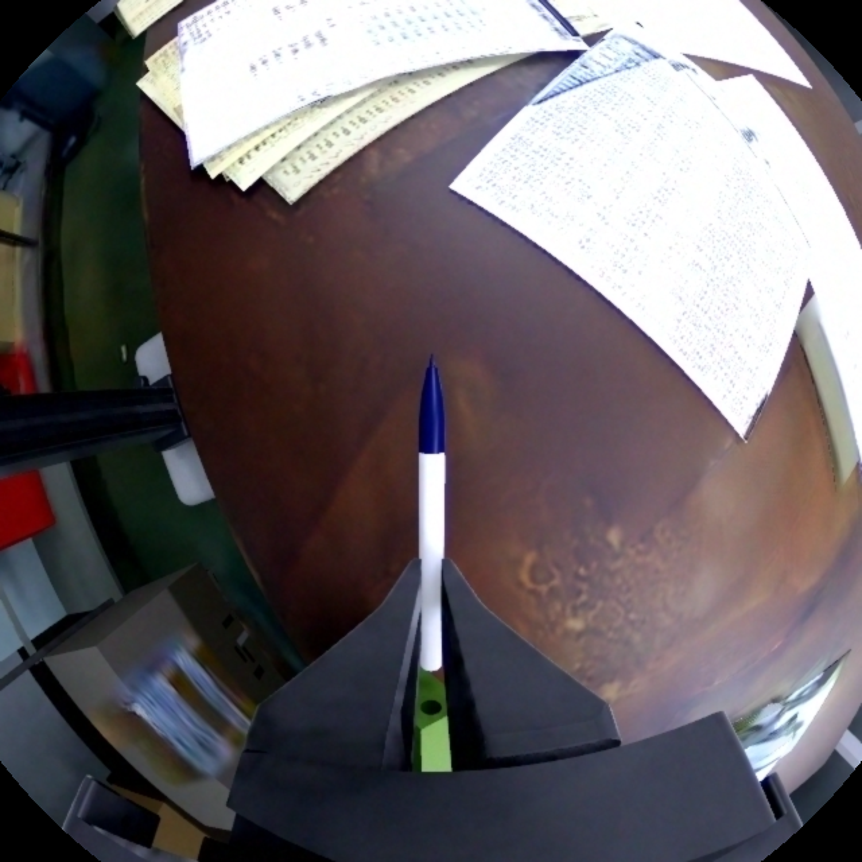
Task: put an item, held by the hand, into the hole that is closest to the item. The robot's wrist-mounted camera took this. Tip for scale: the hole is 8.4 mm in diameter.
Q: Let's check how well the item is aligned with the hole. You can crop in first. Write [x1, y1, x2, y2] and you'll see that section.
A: [350, 570, 520, 740]
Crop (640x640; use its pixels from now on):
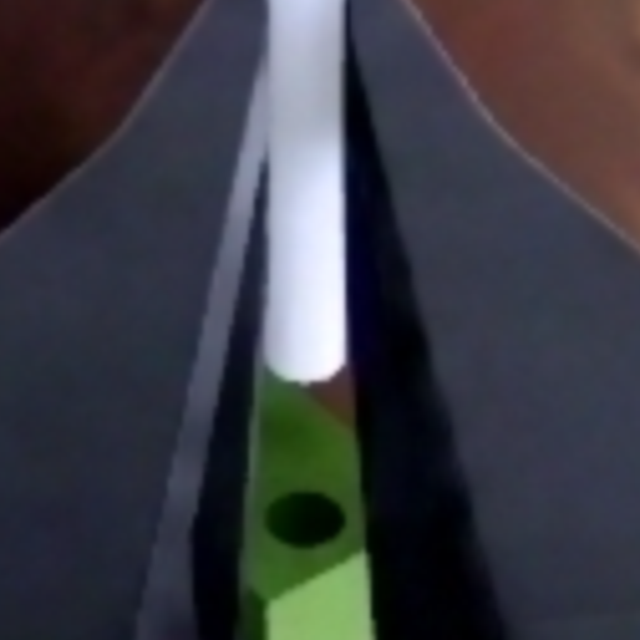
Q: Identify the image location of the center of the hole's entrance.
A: (304, 519)
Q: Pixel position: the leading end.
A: (305, 356)
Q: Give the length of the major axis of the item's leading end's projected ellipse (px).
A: 78 px
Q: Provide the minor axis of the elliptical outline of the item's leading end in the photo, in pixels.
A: 50 px
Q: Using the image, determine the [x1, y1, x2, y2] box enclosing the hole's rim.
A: [263, 491, 345, 547]
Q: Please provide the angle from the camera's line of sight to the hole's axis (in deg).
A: 41°
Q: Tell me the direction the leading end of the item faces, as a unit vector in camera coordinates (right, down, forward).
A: [0.00, 0.99, 0.13]
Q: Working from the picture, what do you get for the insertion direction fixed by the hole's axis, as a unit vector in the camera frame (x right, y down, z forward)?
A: [-0.01, 0.99, 0.12]
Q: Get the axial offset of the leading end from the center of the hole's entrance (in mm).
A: 23.5 mm
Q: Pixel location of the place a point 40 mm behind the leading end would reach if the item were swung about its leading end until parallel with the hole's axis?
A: (308, 10)
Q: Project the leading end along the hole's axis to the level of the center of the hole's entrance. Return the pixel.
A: (303, 508)
